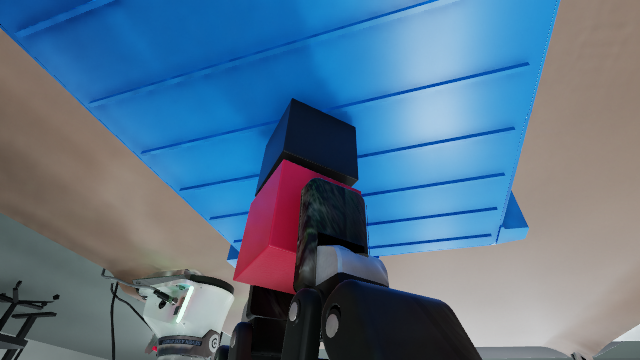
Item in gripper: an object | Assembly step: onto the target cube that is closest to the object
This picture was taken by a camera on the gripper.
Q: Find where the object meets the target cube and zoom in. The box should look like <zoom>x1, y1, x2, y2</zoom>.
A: <zoom>200, 110, 410, 320</zoom>
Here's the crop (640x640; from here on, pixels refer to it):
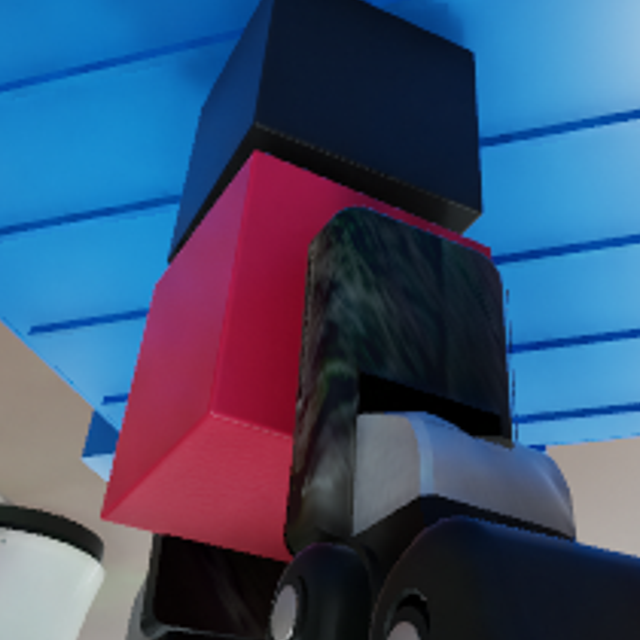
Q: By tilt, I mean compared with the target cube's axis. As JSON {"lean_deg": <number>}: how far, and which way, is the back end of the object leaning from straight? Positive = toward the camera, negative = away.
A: {"lean_deg": -2}
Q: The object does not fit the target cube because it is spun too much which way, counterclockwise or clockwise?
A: clockwise
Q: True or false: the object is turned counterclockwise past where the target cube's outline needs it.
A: False
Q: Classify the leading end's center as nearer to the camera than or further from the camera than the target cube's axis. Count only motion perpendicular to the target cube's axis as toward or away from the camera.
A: nearer
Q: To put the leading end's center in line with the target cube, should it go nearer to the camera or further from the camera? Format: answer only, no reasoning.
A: further
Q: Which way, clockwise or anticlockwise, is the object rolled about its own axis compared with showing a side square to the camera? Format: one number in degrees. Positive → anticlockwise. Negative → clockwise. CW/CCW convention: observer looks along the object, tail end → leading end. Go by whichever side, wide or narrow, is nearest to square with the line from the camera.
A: -24
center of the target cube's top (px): [317, 240]
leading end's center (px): [316, 266]
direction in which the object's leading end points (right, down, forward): [0.05, -0.78, 0.63]
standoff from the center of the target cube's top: 6.6 mm
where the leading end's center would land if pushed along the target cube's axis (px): [319, 229]
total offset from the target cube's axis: 2.5 mm
